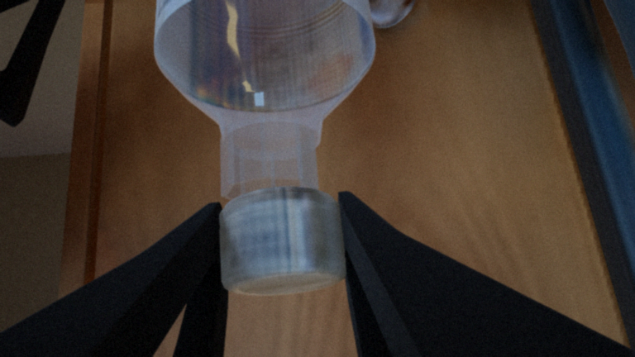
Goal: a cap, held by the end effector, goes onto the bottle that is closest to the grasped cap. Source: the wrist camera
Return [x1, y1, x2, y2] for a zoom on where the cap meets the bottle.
[170, 110, 390, 330]
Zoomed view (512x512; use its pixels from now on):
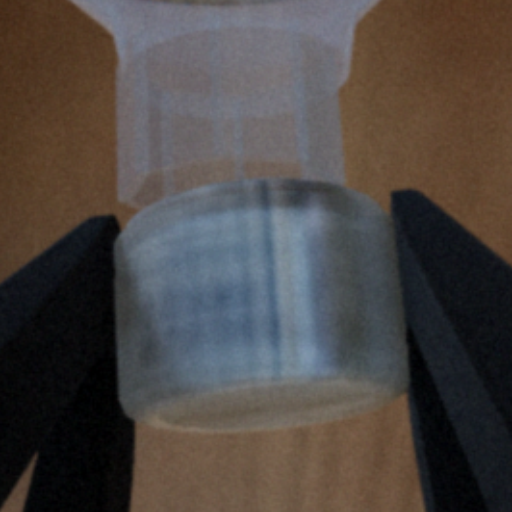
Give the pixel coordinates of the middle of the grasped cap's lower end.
(255, 224)
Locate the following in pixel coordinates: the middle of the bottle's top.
(231, 192)
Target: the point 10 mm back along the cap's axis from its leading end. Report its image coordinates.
(262, 316)
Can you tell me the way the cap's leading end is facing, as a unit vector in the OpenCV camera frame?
[-0.09, -0.92, 0.39]
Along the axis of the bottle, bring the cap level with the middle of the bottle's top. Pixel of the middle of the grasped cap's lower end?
(254, 191)
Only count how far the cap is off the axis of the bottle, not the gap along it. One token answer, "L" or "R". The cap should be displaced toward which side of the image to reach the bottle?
L
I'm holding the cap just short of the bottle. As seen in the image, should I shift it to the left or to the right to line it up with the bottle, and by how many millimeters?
To the left, 2.4 mm
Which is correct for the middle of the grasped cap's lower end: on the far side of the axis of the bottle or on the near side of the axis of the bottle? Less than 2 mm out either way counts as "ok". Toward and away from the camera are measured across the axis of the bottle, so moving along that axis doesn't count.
ok
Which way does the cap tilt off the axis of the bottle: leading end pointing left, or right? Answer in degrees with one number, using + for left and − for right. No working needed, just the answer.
0.7
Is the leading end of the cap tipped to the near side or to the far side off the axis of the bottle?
Far side
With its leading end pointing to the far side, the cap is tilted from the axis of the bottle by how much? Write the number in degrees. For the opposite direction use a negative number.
4.1
